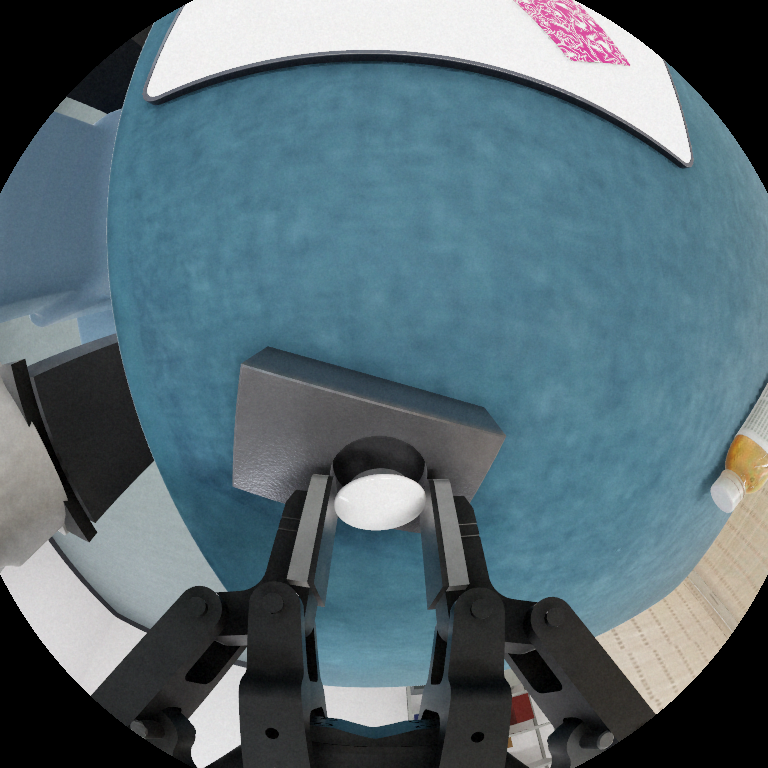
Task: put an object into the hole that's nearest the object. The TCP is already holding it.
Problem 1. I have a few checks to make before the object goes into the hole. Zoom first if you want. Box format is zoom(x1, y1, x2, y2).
zoom(280, 320, 480, 520)
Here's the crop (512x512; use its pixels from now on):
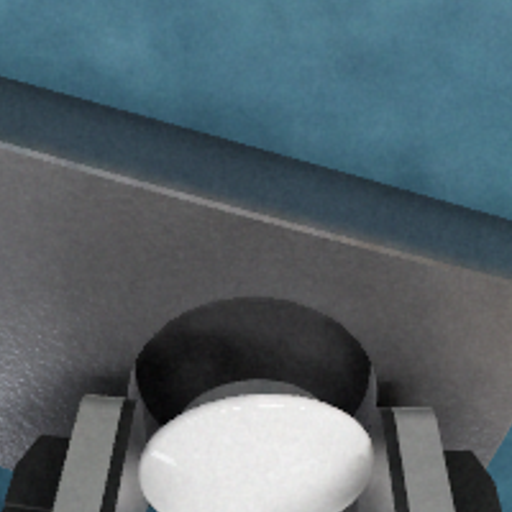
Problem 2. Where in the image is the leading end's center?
(252, 430)
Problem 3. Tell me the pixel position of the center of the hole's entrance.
(253, 403)
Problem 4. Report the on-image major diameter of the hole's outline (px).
248
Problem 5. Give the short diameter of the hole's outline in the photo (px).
193
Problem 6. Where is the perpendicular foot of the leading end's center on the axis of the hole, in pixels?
(253, 426)
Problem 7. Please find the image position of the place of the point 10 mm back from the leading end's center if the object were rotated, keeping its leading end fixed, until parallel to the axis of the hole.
(253, 483)
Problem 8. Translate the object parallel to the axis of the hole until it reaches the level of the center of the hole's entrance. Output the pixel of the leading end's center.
(252, 407)
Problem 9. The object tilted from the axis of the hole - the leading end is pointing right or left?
Left
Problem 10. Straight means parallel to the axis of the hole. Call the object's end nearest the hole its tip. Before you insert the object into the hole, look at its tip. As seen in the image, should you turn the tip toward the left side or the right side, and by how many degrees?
The right side, 4.1 degrees
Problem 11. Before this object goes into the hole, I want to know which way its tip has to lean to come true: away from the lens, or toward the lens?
Away from the lens
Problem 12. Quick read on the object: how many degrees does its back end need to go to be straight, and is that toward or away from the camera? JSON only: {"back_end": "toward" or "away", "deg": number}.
{"back_end": "toward", "deg": 10.9}
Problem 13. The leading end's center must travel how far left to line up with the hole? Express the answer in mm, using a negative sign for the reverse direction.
0
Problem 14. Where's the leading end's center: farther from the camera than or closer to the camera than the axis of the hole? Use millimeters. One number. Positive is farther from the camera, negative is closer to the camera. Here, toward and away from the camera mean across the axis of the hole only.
+1
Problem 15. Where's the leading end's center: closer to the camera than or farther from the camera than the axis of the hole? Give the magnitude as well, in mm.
1 mm farther
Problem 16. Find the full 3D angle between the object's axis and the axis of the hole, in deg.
11.7
